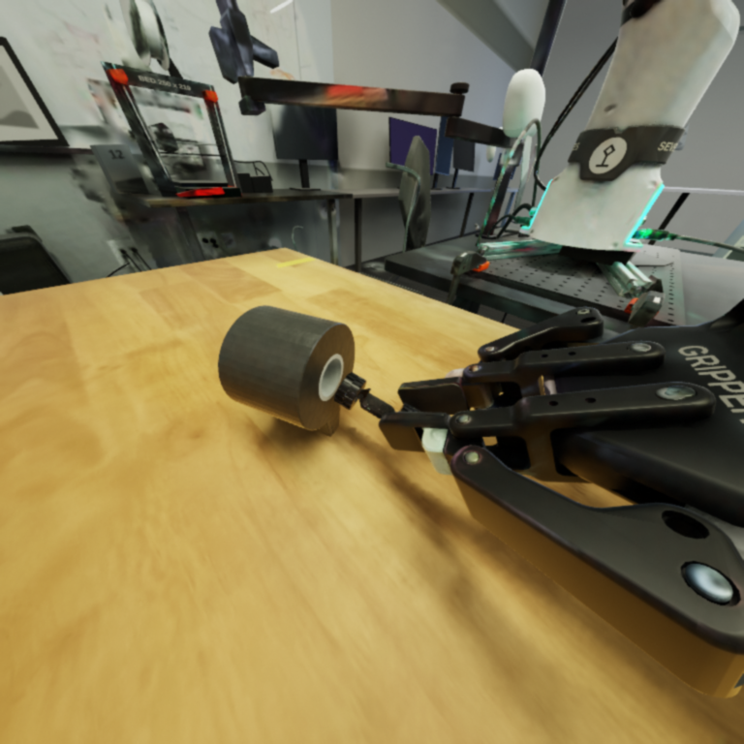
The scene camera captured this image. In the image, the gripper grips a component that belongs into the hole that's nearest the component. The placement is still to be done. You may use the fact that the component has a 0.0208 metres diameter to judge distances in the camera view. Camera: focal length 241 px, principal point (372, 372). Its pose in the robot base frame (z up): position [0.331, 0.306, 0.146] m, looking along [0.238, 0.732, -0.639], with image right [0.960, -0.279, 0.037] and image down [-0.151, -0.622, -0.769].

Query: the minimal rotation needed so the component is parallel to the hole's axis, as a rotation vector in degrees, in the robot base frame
[-9, -12, 3]

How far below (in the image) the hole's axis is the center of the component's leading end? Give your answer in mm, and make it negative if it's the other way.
3

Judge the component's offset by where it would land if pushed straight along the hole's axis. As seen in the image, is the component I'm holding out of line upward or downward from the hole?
downward

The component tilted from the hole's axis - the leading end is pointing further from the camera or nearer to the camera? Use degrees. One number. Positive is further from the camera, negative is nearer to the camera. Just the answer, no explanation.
-9.4

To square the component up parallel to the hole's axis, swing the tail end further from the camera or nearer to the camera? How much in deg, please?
Nearer, 9.4 degrees

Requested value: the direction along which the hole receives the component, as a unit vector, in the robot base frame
[-0.78, 0.62, 0.00]

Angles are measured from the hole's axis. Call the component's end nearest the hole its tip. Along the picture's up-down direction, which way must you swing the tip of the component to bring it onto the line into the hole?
Downward

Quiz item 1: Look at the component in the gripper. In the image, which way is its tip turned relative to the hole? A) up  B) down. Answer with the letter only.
A

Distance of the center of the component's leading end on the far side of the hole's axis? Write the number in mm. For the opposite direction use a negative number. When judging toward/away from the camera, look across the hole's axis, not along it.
6

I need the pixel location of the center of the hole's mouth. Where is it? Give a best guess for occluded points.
(332, 377)

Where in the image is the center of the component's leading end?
(342, 386)

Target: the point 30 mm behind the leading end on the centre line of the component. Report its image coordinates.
(385, 411)

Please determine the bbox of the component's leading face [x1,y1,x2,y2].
[333, 371, 351, 401]

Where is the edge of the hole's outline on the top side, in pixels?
(338, 358)

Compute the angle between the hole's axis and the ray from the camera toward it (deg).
65.8 degrees

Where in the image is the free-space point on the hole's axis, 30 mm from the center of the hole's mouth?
(378, 392)

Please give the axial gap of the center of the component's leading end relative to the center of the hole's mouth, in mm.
6 mm

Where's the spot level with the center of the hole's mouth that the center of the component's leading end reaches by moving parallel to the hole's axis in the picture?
(334, 383)

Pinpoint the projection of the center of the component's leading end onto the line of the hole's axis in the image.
(340, 380)

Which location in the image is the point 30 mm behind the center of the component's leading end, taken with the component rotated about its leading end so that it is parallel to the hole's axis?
(388, 401)

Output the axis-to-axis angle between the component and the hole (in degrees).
15.4 degrees
